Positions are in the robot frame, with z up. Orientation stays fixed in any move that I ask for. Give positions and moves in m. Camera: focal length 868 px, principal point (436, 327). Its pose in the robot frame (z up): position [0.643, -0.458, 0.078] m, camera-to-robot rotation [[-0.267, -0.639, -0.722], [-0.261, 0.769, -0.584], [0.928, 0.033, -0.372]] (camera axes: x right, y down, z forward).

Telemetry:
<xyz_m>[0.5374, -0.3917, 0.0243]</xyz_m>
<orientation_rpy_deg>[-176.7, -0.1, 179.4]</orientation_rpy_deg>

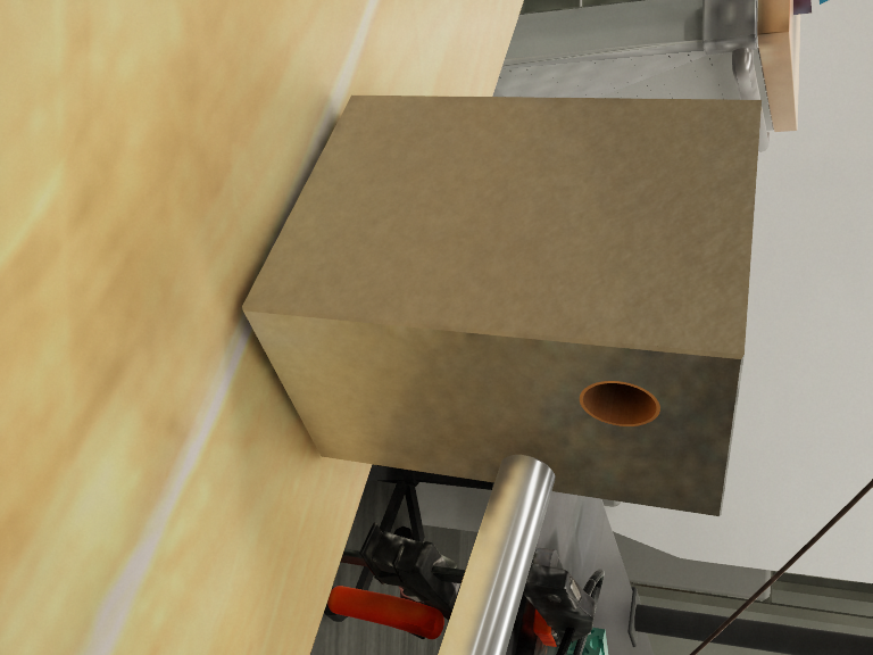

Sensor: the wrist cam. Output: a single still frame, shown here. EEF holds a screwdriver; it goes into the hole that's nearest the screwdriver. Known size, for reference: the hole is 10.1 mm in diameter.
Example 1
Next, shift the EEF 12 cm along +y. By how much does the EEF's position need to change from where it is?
[0.0000, 0.1200, 0.0000]
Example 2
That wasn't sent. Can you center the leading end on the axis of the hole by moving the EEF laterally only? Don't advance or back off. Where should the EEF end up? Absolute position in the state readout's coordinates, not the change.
[0.5420, -0.3917, 0.0364]
